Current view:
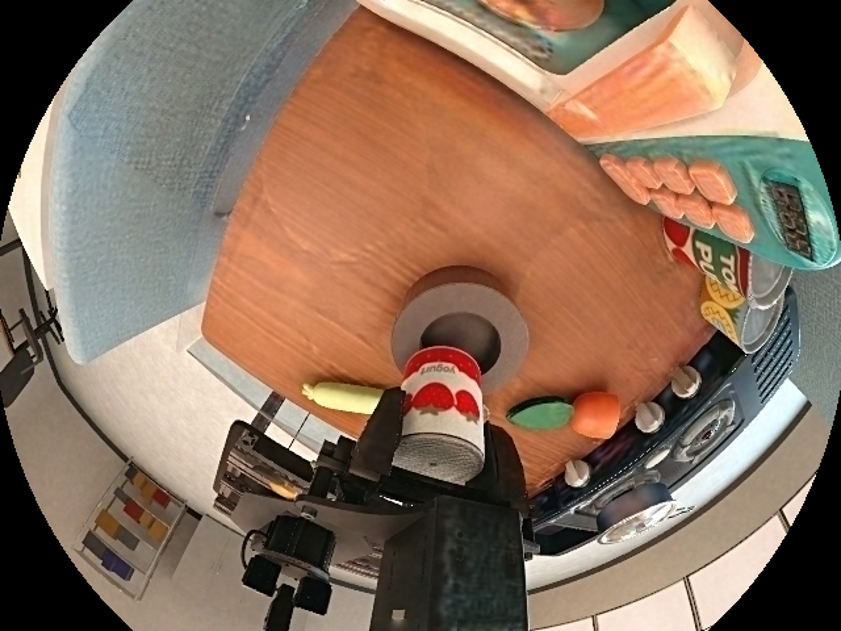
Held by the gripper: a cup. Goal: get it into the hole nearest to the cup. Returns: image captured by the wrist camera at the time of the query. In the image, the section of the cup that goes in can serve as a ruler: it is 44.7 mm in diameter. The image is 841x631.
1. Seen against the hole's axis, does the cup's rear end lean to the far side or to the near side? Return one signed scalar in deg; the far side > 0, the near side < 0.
4

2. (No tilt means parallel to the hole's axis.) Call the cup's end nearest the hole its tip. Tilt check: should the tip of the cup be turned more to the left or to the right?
left

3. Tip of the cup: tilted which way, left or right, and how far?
2° to the right

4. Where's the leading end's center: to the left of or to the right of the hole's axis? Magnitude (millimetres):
left, 10.5 mm

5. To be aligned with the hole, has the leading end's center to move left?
no

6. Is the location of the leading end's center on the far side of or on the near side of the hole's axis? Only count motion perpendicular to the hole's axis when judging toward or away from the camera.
far side

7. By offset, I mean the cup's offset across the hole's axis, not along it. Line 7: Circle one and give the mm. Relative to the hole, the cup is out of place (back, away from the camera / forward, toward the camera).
Back, away from the camera, 15.1 mm

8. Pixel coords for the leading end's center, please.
[442, 374]

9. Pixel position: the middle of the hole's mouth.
[460, 349]

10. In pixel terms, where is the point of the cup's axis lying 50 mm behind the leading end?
[435, 445]

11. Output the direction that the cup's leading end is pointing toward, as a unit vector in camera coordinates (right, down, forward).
[0.12, -0.52, 0.85]

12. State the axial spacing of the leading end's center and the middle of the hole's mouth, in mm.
4.5 mm

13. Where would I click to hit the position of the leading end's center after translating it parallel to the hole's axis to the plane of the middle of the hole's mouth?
[442, 370]
